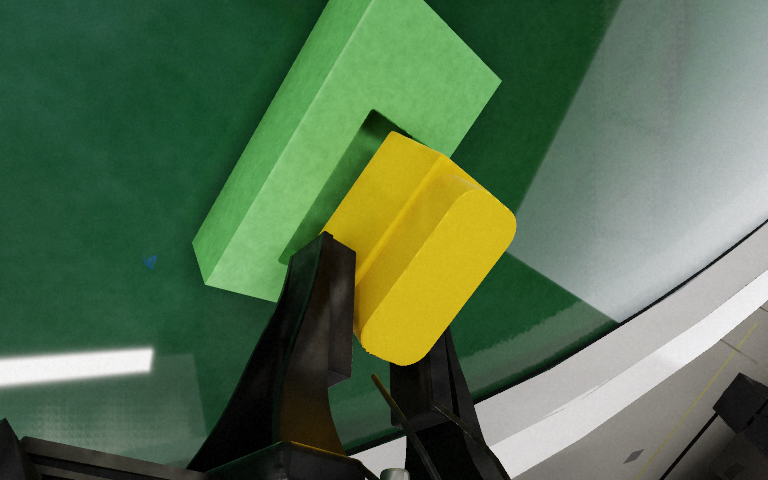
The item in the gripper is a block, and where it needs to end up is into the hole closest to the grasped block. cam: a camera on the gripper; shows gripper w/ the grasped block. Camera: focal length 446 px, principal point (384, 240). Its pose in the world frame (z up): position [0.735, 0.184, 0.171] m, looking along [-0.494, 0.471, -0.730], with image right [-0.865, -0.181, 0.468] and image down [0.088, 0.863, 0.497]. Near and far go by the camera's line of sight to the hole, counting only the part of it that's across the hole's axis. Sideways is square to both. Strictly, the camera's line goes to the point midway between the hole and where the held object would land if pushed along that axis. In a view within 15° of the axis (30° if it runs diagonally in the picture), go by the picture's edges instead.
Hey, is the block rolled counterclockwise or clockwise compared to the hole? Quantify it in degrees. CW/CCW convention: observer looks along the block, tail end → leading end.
clockwise, 5°
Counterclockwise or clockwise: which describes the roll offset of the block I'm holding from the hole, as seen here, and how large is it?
Clockwise, 5°.
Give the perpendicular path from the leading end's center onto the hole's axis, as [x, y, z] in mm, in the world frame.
[5.3, -4.0, 0.0]
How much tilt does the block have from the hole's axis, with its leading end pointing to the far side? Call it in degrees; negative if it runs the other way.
+10
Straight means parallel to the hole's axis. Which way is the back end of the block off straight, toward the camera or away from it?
Toward the camera, by 10°.
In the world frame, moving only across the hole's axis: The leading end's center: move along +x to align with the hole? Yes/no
yes
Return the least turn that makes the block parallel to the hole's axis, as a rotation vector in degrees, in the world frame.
[-7, -6, 0]
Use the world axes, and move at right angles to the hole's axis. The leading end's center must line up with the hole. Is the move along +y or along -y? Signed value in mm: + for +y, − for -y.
-4.0
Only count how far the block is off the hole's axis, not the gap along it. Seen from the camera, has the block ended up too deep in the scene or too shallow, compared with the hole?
Too deep
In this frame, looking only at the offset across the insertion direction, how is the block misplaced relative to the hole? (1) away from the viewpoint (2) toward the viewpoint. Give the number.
1
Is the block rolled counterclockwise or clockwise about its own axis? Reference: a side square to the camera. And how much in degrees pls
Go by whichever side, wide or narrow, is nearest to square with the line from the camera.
counterclockwise, 10°
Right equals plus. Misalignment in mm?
0.6 mm
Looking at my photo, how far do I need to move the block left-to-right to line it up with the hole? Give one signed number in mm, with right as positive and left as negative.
-0.6 mm
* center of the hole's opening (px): (358, 205)
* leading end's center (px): (373, 218)
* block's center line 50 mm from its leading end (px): (433, 276)
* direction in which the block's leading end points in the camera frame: [-0.39, -0.39, 0.83]
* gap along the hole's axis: 4.4 mm
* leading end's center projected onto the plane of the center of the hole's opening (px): (368, 213)
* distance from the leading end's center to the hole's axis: 6.6 mm
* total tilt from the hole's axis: 10°
